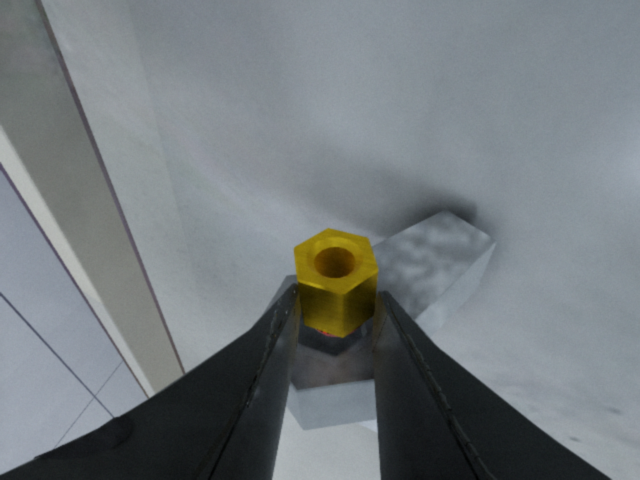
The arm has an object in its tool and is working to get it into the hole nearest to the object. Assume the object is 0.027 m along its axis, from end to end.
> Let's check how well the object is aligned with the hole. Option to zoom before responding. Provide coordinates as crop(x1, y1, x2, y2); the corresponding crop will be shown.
crop(270, 260, 430, 420)
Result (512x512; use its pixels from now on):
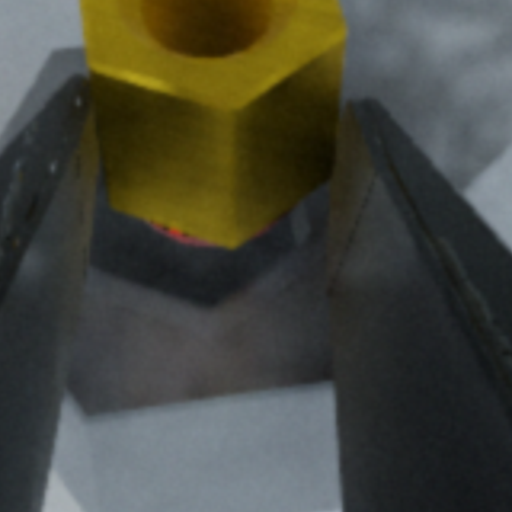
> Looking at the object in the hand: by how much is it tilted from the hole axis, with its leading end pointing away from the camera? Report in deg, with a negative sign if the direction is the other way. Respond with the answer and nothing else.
0.7
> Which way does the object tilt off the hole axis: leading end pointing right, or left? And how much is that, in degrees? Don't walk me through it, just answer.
1.0° right
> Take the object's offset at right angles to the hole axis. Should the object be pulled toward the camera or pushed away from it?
pushed
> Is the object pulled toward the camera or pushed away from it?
pulled
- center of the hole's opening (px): (189, 193)
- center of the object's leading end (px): (212, 168)
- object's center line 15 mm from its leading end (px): (209, 77)
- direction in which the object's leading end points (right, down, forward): [0.05, 0.71, 0.71]
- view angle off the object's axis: 33.8°
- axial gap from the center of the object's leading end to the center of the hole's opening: 7 mm
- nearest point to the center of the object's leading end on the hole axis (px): (188, 153)
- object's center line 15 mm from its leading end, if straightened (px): (212, 75)
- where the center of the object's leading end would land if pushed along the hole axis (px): (212, 208)
